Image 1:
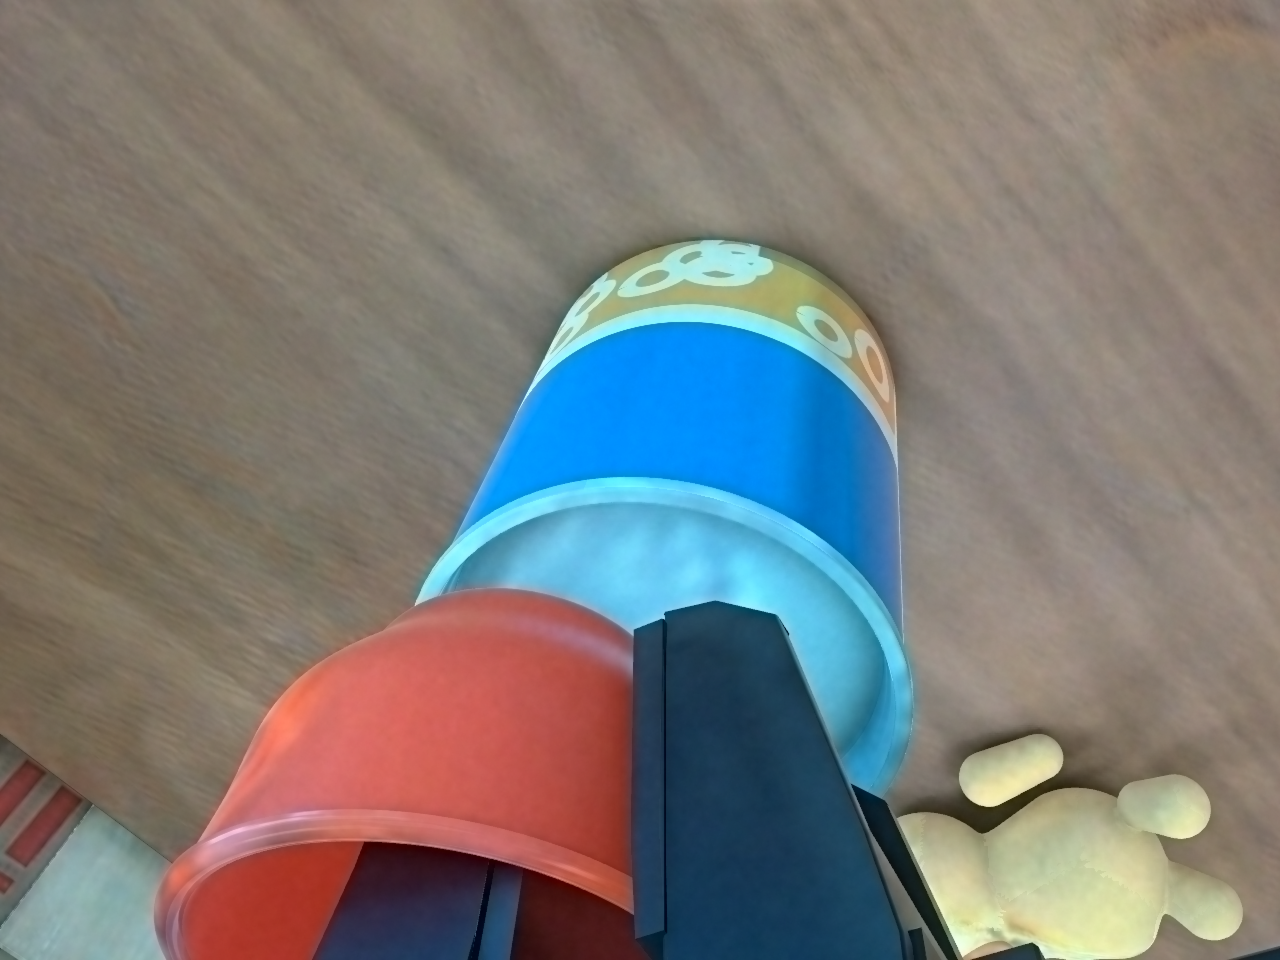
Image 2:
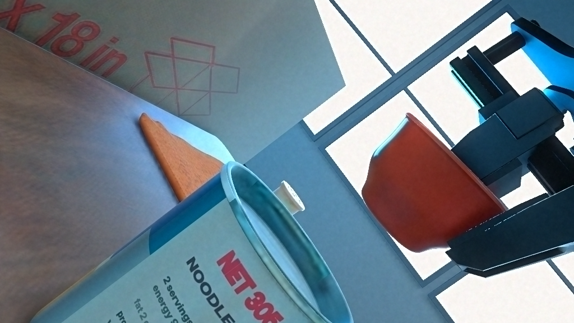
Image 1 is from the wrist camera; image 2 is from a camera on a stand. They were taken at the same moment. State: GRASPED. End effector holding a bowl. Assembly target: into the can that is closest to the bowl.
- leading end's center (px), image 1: (527, 678)
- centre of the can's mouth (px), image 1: (651, 704)
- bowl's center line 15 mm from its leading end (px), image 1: (494, 811)
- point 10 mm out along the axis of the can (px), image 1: (639, 761)
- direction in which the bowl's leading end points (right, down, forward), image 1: [0.13, -0.66, 0.74]
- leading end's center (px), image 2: (386, 223)
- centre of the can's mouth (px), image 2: (292, 242)
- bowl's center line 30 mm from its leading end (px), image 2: (453, 164)
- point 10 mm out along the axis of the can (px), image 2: (318, 223)
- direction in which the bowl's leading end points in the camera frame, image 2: [-0.70, 0.69, 0.21]
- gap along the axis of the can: 26.5 mm
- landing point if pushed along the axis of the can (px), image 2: (326, 267)
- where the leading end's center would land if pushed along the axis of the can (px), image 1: (580, 526)

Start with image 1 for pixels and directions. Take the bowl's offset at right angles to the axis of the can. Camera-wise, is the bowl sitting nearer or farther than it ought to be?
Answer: nearer

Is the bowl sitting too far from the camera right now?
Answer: No

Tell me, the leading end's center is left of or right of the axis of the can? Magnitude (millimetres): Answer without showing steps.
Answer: left, 13.9 mm

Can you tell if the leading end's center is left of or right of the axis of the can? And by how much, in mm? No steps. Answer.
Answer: left, 13.9 mm

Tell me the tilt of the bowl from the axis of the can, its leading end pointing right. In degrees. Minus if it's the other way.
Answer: -4

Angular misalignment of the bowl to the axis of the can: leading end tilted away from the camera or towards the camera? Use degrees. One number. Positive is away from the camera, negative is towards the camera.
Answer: -9

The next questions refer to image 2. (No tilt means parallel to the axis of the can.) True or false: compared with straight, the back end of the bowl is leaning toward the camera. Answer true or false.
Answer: true

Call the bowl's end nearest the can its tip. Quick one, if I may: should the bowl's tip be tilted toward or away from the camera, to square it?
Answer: Toward
